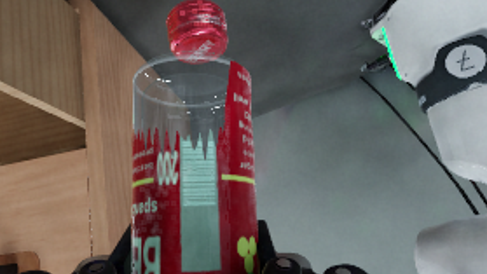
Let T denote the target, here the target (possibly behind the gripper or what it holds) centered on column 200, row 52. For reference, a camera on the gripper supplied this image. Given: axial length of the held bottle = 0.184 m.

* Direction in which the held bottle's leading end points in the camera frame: [-0.03, -0.97, 0.23]
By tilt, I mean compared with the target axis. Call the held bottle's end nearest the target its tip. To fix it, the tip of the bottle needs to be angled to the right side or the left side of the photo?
It needs to be angled to the left side.
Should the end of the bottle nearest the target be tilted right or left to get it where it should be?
left
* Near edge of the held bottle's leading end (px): (186, 47)
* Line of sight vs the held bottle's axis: 63 degrees
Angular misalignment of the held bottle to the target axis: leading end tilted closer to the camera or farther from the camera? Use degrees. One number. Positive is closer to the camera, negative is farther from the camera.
0
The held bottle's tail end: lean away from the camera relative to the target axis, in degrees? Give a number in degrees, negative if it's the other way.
0
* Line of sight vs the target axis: 60 degrees
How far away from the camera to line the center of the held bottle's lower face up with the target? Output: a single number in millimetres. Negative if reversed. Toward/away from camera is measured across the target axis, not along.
-1.6
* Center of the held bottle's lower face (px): (192, 76)
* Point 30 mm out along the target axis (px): (209, 111)
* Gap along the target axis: 11.1 mm
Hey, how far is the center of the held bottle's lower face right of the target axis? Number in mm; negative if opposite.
-5.6
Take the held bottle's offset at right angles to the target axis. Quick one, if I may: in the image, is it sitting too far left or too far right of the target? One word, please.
left
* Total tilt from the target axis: 6 degrees
